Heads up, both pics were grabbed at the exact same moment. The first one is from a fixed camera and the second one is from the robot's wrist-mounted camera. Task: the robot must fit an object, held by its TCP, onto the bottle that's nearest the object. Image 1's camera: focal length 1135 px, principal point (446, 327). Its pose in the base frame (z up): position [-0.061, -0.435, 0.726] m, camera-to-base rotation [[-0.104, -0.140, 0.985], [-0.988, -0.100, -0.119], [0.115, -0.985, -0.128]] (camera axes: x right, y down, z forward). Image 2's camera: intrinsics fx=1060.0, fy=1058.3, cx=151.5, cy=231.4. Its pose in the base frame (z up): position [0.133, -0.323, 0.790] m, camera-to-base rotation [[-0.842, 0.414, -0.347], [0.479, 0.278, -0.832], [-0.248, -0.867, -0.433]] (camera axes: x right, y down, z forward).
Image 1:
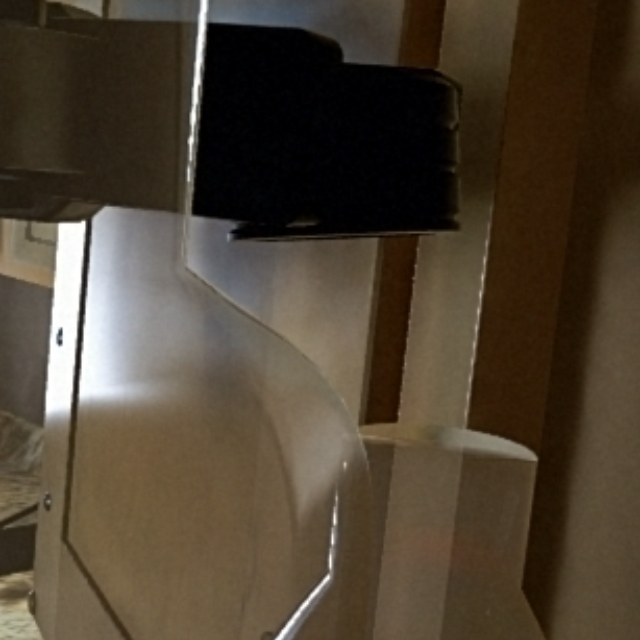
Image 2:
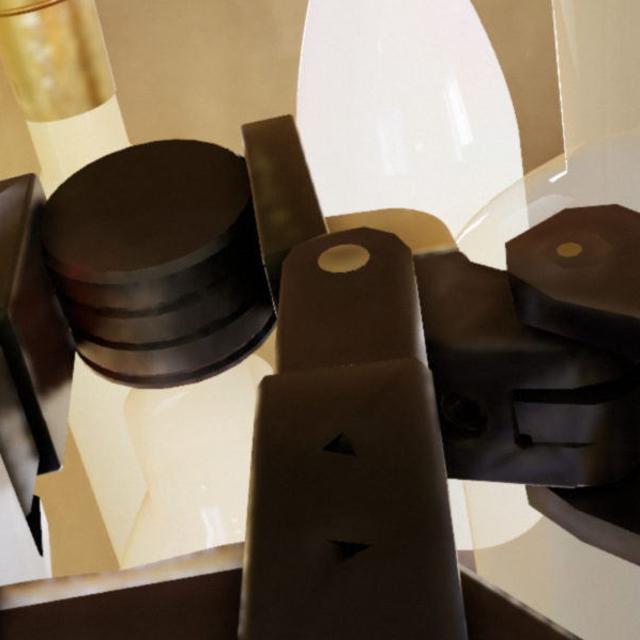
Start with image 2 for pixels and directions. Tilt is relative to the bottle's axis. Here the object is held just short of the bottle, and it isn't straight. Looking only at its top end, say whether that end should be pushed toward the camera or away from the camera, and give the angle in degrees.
Away from the camera, 10°

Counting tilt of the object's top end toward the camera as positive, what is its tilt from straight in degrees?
10°

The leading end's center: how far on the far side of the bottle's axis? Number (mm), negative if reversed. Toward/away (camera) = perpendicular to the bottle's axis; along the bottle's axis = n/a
-15

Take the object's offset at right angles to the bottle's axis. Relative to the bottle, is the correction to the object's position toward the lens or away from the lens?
Away from the lens

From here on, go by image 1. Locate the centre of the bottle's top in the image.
(439, 446)

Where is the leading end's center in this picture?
(346, 237)

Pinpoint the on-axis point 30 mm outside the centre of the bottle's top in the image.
(467, 211)

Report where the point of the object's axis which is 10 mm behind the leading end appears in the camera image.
(342, 158)

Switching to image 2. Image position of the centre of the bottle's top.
(198, 393)

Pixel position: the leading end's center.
(177, 310)

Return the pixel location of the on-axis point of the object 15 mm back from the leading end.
(150, 224)

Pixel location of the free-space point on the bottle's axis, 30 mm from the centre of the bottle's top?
(152, 231)

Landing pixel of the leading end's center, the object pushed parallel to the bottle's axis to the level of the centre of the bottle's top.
(217, 451)

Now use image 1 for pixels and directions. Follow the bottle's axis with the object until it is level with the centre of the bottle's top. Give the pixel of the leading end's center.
(326, 426)

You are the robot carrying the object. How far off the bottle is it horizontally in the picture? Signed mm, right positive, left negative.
-15 mm

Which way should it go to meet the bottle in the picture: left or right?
Right
